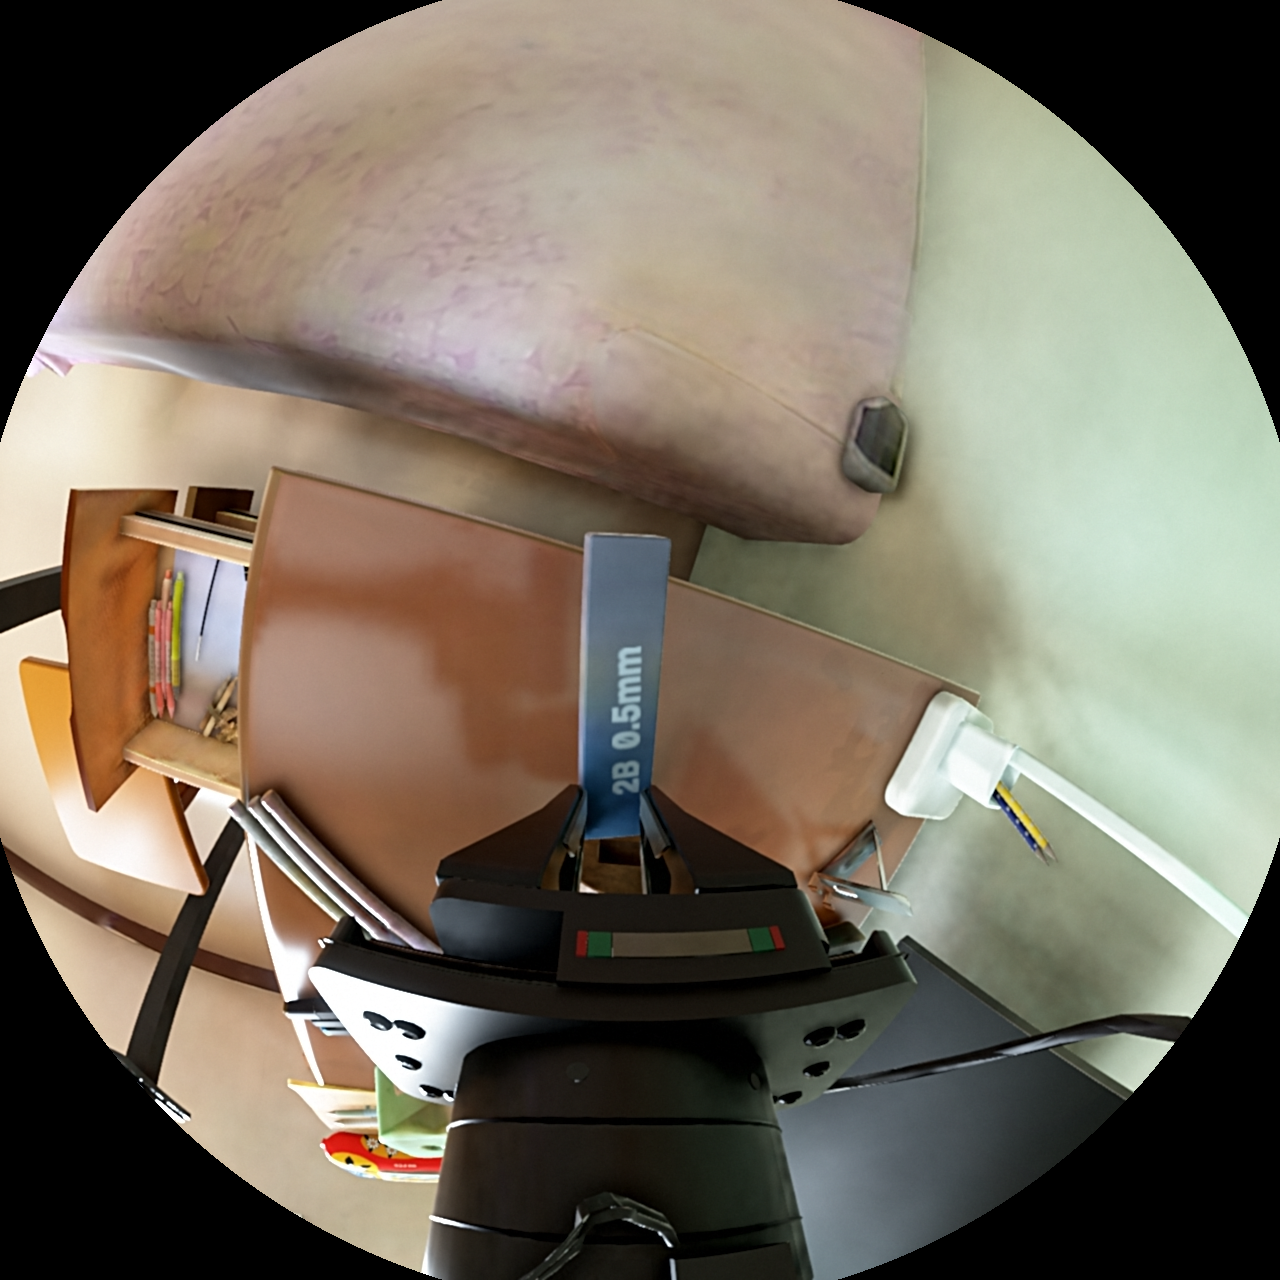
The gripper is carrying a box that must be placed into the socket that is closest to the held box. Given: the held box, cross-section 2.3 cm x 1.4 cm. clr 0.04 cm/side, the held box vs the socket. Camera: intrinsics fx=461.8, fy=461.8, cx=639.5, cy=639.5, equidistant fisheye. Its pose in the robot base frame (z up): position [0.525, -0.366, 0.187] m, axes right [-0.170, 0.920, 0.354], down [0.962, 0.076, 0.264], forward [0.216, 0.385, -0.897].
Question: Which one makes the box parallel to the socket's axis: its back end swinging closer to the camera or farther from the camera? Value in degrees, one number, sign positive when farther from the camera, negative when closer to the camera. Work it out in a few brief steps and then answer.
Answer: If it were straight, the box would be seen about 52° from end-on
It's seen about 51° from end-on
Its back end leans 52 - 51 = 1° closer to the camera, so its leading end points farther from the camera
=> +1

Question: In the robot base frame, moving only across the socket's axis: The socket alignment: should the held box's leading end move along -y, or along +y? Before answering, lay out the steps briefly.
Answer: Move right ≈ 6.8 mm, along [-0.09, 0.93, 0.36]
Move farther from the camera ≈ 4.3 mm, along [-0.04, 0.36, -0.93]
y: 6.8 × 0.93 + 4.3 × 0.36 = 7.9 mm
=> +y

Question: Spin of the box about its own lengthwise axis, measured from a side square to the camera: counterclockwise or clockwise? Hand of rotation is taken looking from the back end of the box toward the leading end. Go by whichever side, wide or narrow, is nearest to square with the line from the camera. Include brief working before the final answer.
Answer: Across its leading end, its midline runs from [580, 828] to [642, 823]
Square to the camera, that would run from [580, 824] to [643, 827]
So it's rolled about 11° counterclockwise
=> counterclockwise

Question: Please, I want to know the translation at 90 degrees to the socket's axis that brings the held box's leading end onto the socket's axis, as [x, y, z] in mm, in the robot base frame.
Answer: [-0.8, 7.8, -1.5]

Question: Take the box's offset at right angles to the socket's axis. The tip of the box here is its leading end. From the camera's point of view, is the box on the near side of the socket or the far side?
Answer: The near side.

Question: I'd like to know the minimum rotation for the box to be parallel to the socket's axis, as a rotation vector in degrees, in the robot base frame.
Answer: [0, -1, -1]

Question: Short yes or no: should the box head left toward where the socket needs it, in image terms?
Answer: No

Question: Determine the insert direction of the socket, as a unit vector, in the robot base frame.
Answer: [0.99, 0.10, 0.00]

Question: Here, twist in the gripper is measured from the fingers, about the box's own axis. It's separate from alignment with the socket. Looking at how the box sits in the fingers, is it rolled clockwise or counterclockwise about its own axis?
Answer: counterclockwise

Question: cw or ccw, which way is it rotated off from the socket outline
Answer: ccw
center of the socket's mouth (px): [628, 852]
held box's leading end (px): [611, 826]
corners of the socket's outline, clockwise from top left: [599, 838], [658, 843], [658, 867], [595, 862]
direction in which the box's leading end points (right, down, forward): [-0.06, 0.96, 0.27]
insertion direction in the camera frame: [-0.08, 0.96, 0.25]

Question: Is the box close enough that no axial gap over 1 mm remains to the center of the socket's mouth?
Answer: no
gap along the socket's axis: 16.4 mm
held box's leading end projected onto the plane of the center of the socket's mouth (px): [609, 858]
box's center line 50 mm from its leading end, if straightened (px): [619, 701]
